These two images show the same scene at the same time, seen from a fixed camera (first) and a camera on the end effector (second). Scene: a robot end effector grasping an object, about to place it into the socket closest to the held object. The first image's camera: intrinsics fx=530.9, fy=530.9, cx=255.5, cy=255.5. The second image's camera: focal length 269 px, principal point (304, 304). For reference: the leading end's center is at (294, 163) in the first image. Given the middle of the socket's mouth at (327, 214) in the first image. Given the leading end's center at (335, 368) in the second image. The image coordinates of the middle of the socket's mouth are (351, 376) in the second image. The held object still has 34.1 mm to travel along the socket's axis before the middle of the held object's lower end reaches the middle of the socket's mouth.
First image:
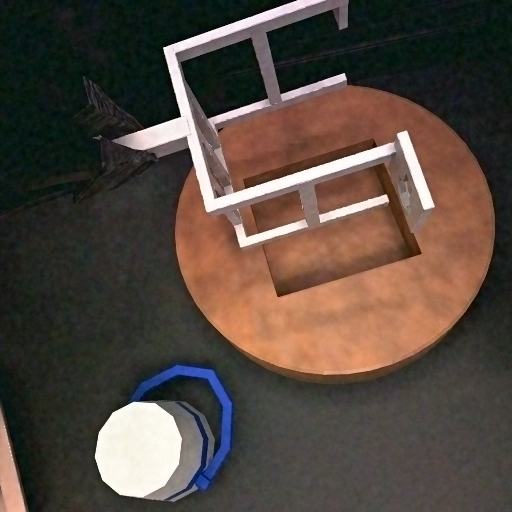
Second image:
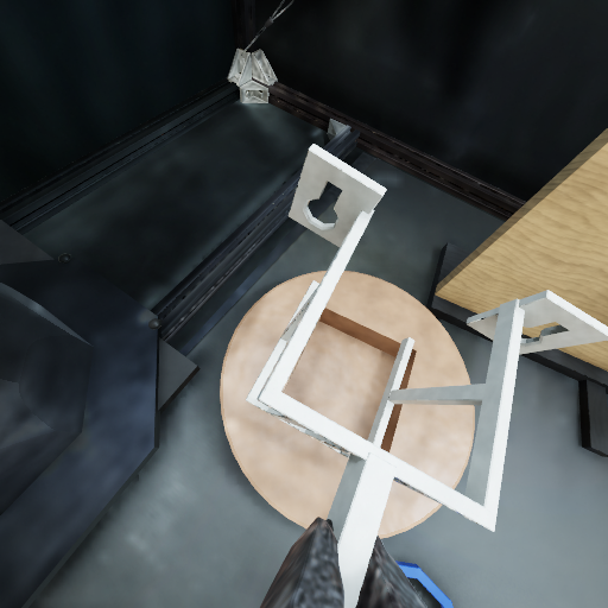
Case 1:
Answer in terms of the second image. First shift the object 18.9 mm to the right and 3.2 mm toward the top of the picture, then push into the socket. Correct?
Not yet. Swing the object's tail end 8° to the left and 7° toward the top of the picture, pivoting on its leading end. Then make that move, and guide it straight in.
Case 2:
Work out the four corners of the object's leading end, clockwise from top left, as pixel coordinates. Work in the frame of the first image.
(207, 125), (344, 79), (388, 206), (242, 250)
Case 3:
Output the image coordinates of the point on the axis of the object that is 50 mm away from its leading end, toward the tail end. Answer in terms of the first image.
(283, 120)
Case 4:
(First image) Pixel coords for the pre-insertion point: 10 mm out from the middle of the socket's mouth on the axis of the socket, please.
(326, 206)
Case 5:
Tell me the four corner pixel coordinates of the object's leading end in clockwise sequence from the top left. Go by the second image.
(310, 284), (408, 342), (365, 468), (244, 400)
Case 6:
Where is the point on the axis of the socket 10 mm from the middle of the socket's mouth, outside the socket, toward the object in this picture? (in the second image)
(356, 373)
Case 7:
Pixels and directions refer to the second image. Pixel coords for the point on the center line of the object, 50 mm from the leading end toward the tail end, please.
(383, 353)
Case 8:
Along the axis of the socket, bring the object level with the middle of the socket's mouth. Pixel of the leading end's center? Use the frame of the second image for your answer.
(323, 380)
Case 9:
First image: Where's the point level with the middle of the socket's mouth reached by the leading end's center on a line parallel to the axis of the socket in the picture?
(299, 195)
